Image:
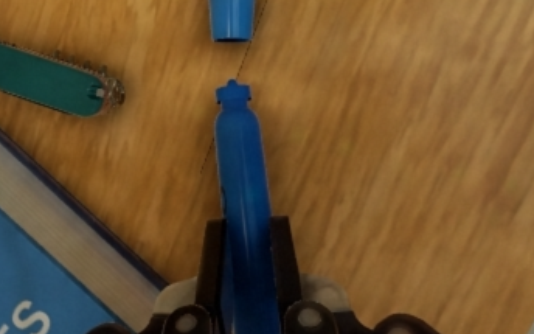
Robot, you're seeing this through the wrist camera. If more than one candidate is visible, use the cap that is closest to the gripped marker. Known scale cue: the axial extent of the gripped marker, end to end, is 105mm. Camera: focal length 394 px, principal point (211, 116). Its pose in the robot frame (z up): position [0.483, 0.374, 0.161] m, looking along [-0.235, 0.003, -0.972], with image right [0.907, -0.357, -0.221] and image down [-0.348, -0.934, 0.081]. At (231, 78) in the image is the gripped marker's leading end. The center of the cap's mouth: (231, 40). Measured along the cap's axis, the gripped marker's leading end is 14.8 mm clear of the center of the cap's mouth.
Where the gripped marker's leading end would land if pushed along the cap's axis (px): (231, 38)
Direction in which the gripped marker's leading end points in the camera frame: [-0.11, -0.99, 0.11]
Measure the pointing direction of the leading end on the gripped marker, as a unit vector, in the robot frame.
[0.22, 0.96, -0.17]
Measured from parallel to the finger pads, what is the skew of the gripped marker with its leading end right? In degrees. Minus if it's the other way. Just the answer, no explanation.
-1.2
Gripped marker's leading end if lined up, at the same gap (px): (231, 79)
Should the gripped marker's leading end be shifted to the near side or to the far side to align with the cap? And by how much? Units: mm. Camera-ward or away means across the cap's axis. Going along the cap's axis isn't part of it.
Can't tell exactly from this view: somewhere between 2.0 mm to the far side and 25.0 mm to the far side. A closer look or another angle would help.
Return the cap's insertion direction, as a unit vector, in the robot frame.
[0.36, 0.93, 0.00]
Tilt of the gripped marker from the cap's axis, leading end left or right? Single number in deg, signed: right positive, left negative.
-6.5
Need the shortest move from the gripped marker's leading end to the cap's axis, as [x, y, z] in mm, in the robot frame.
[-1.2, 0.5, -7.6]
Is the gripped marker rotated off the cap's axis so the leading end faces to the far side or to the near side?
Far side
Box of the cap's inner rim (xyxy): [213, 38, 250, 42]
